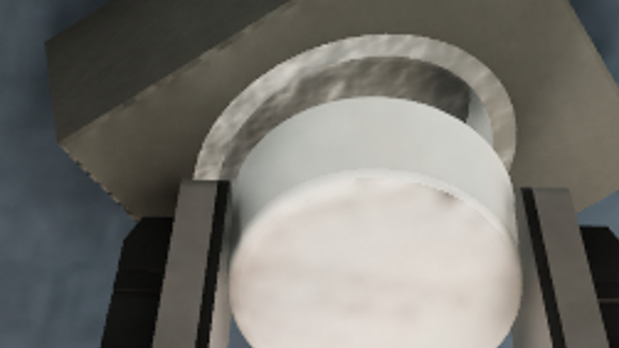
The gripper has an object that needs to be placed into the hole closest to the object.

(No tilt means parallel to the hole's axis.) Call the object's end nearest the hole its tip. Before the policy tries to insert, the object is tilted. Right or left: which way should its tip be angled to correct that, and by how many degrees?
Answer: Left, 12 degrees

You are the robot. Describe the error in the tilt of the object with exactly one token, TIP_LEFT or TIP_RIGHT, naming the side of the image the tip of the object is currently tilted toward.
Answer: TIP_RIGHT

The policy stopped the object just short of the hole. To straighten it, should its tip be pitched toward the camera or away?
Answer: Its tip should be pitched toward the camera.

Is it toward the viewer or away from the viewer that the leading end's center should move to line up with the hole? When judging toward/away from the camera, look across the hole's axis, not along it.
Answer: toward

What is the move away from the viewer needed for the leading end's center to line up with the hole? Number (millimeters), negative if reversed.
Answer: -2
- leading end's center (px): (372, 212)
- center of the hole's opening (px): (358, 169)
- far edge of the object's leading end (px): (406, 314)
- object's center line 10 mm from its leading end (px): (373, 258)
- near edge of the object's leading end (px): (334, 99)
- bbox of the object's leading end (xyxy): [232, 96, 514, 317]
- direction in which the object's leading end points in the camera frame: [0.03, -0.50, 0.87]
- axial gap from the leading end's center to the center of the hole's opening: 7 mm
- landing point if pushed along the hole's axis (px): (359, 178)
